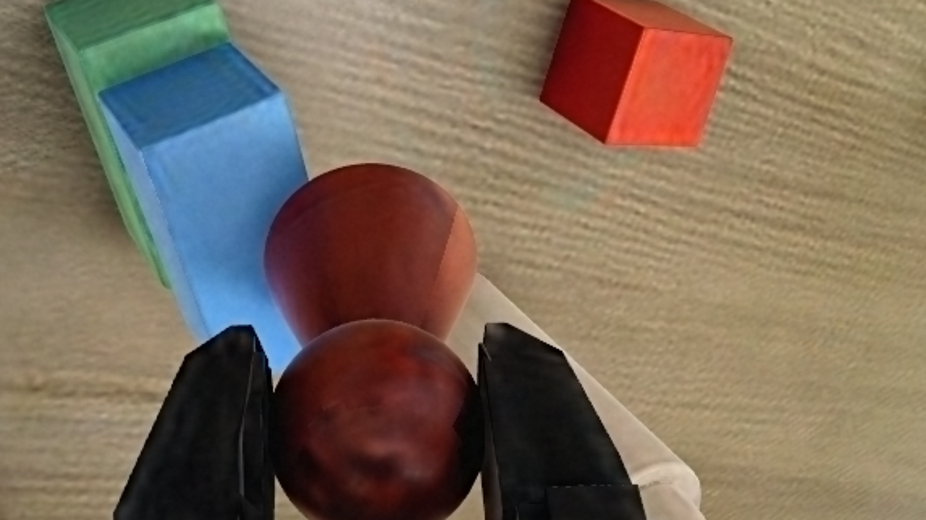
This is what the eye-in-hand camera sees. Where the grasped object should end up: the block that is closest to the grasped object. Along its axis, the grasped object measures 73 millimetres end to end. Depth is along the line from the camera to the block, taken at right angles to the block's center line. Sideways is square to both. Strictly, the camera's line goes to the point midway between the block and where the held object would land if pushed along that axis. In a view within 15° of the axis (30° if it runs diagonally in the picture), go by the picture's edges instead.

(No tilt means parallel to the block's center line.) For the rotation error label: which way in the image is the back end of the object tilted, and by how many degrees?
Left, 18°
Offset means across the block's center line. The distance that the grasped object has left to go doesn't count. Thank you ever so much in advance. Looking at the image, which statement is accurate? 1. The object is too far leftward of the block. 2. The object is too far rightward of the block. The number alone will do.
2
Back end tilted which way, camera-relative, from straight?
Toward the camera.
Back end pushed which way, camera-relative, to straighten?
Away from the camera.
